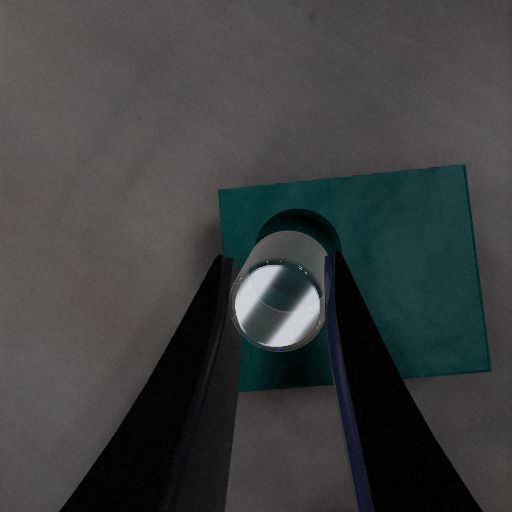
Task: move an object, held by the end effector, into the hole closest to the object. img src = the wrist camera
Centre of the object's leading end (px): x=288, y=272
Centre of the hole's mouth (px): x=297, y=251
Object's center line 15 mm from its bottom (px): x=282, y=291
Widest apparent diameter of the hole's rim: 87 px
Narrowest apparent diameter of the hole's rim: 86 px
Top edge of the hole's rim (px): x=297, y=208
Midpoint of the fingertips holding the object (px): x=282, y=267
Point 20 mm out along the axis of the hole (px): x=299, y=243
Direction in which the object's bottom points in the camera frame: [0.15, -0.23, 0.96]
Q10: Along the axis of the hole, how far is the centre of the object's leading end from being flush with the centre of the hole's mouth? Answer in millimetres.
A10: Hard to tell when looking along the axis: roughly 1 to 15 mm. A side view would settle it.
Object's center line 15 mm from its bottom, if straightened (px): x=288, y=269
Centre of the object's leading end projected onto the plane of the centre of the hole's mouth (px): x=288, y=274
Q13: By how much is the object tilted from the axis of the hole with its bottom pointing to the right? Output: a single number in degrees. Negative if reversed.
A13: 5
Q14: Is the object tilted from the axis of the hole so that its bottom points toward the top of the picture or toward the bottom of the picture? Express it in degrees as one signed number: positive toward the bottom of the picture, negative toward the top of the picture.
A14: -18
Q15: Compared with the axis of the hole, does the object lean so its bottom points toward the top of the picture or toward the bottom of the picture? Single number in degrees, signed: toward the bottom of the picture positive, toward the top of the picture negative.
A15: -18
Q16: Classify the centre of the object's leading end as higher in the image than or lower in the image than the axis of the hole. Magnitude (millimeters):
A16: Lower, 5.7 mm
